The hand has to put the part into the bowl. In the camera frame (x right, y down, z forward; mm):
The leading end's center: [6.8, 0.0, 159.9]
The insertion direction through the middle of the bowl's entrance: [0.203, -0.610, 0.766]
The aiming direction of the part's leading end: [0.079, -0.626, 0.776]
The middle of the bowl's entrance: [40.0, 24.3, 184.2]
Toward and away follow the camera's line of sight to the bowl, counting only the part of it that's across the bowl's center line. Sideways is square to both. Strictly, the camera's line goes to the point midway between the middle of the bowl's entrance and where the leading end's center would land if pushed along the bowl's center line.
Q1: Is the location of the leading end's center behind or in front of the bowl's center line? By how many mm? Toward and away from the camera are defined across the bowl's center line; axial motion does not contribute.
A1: 33 mm in front
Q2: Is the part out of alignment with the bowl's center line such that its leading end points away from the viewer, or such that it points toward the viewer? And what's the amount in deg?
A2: 0 degrees
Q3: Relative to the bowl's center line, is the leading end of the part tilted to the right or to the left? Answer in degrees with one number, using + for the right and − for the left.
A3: -7
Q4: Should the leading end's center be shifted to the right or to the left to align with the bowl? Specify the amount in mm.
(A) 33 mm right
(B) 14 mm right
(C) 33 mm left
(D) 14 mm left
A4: A
